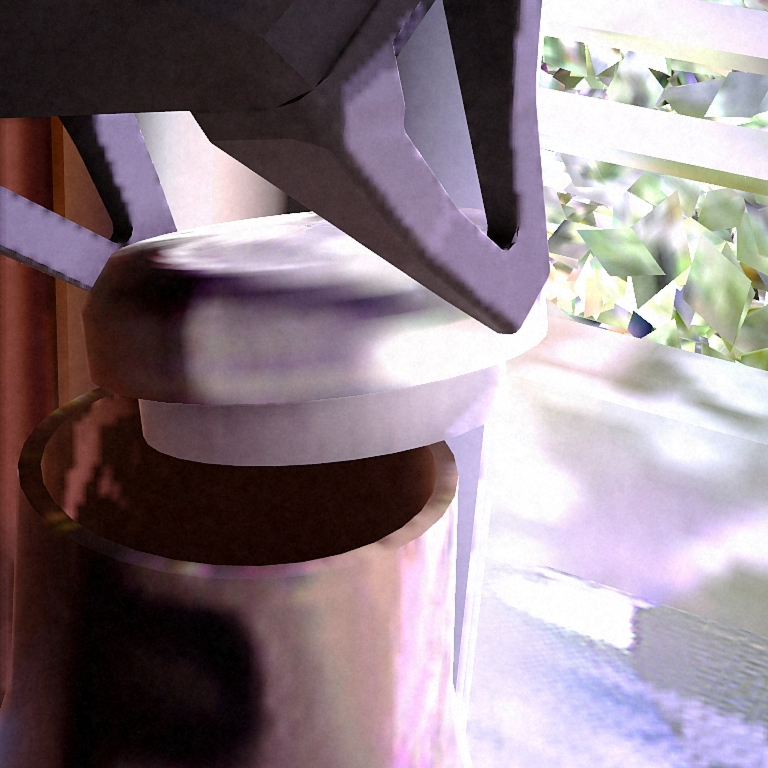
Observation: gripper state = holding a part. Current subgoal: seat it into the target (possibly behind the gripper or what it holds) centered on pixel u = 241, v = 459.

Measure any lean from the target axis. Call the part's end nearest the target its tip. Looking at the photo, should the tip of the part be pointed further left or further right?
It should be pointed further left.
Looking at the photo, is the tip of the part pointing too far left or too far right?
It's pointing too far right.
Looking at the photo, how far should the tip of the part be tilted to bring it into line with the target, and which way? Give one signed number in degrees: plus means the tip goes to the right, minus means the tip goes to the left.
-9°
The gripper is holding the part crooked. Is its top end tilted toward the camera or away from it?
away
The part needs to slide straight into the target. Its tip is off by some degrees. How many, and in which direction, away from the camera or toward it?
13 degrees, toward the camera.
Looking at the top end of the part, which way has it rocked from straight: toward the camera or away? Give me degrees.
Away from the camera, 13°
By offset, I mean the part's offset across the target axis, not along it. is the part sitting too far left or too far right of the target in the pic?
too far right
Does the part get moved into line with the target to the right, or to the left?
left
